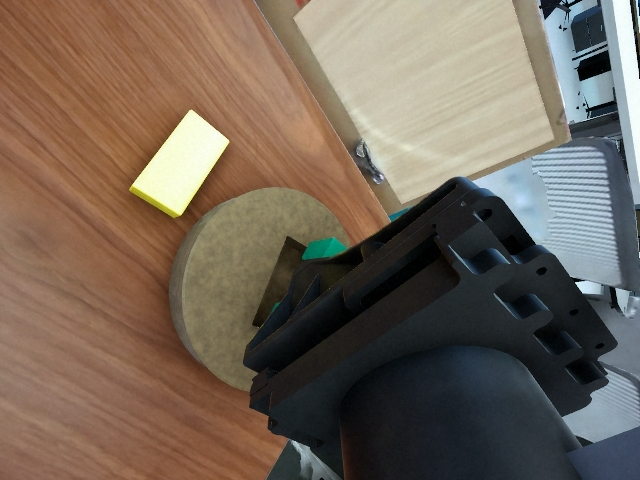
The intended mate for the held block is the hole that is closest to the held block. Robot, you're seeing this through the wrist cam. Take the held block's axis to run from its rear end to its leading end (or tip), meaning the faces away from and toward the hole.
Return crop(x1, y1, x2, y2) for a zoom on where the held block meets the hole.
crop(200, 180, 400, 380)
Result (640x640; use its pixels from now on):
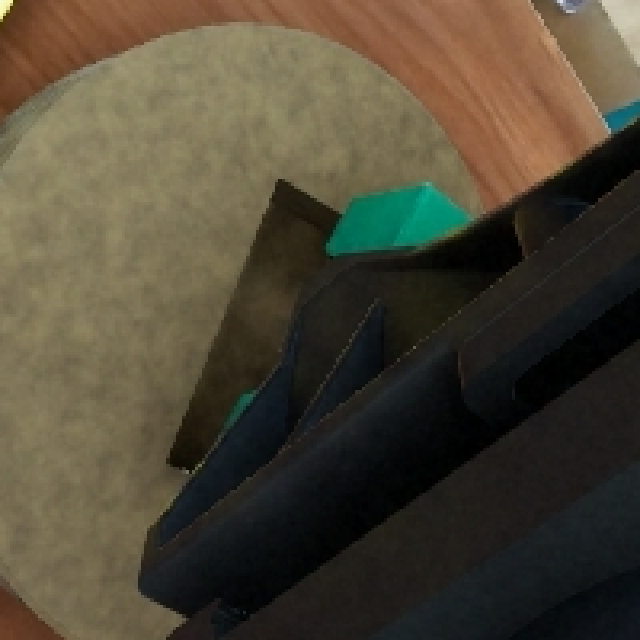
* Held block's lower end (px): (337, 354)
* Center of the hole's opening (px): (284, 341)
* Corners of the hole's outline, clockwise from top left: (279, 177), (383, 239), (289, 507), (164, 464)
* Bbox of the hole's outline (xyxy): [164, 177, 383, 507]
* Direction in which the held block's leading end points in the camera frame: [-0.52, 0.10, 0.85]
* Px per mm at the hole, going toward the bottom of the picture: 4.8
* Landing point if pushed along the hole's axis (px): (307, 350)
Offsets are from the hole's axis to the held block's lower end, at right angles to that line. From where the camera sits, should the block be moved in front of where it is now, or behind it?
in front
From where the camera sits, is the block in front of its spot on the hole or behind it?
behind
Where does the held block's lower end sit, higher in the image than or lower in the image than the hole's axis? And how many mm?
Lower, 1.4 mm
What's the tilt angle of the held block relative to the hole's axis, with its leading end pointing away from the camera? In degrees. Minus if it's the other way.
8
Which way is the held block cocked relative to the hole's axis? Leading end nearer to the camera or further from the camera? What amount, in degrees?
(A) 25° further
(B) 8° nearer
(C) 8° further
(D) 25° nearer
C
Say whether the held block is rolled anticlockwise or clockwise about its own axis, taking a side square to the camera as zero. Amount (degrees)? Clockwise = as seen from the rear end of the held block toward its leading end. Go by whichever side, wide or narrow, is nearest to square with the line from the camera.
Clockwise, 25°
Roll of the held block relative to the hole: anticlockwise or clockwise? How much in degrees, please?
Clockwise, 9°
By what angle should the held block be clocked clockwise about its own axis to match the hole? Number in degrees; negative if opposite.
-9
